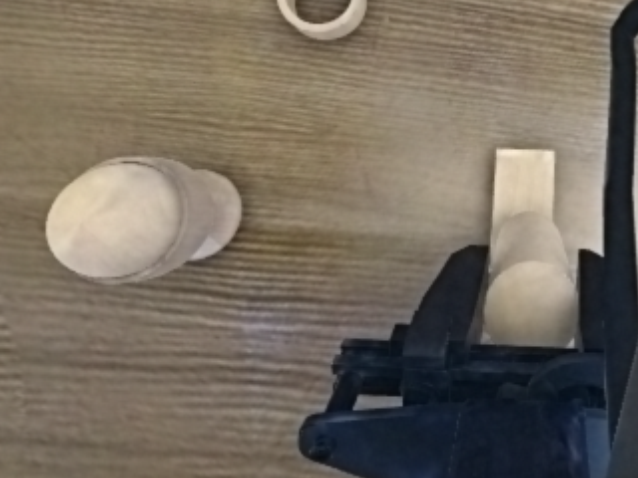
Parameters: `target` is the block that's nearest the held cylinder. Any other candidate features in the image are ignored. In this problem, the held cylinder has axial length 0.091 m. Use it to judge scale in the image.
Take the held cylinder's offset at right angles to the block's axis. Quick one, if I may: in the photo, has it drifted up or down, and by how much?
Down, 14.9 mm
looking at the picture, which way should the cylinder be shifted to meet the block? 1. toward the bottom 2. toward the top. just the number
2
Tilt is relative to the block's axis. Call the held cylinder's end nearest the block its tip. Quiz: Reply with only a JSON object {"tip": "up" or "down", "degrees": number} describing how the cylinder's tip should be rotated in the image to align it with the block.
{"tip": "down", "degrees": 8}
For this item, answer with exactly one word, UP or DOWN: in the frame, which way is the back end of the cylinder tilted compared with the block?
DOWN
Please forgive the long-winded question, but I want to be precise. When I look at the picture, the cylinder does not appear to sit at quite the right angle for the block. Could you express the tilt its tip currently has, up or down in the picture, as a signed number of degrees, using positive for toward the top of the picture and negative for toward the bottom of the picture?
+8°
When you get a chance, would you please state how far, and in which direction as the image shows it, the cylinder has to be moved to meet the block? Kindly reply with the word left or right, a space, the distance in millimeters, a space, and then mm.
left 2.1 mm
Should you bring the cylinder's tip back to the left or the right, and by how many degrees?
The left, 4°
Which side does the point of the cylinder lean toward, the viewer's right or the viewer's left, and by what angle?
The viewer's right, 4°
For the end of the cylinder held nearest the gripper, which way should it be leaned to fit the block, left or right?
right
